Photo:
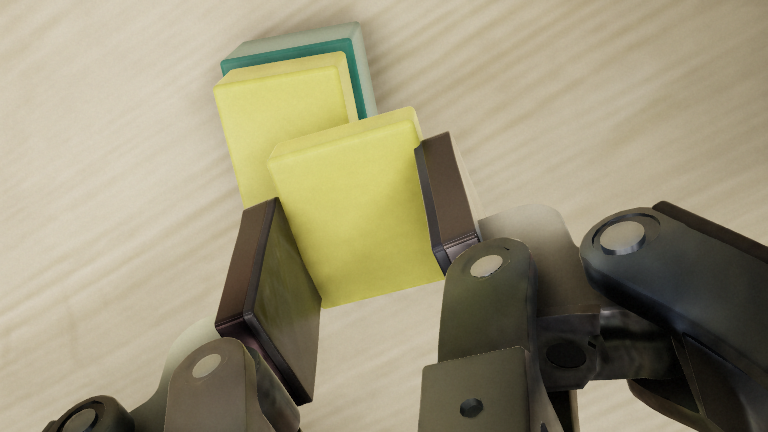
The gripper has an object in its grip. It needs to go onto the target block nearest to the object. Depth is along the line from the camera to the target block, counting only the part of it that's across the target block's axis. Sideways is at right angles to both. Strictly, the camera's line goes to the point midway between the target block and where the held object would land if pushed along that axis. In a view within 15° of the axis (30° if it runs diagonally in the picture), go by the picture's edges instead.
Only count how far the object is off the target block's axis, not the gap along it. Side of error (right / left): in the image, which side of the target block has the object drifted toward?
Right

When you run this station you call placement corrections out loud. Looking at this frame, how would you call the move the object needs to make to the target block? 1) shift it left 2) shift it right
1

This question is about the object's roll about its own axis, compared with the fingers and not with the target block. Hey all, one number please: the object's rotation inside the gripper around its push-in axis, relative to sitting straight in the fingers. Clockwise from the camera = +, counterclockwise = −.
6°

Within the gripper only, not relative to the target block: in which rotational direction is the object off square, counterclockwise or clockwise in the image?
Clockwise

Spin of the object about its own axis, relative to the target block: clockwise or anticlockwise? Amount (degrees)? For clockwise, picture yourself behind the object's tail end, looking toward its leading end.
anticlockwise, 7 degrees
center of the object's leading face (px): (368, 199)
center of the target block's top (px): (289, 147)
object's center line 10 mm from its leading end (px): (364, 218)
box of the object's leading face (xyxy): [274, 103, 458, 286]
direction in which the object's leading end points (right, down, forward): [0.05, -0.38, 0.92]
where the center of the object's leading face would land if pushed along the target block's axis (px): (375, 164)
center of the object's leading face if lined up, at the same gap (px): (272, 180)
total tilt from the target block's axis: 1 degree
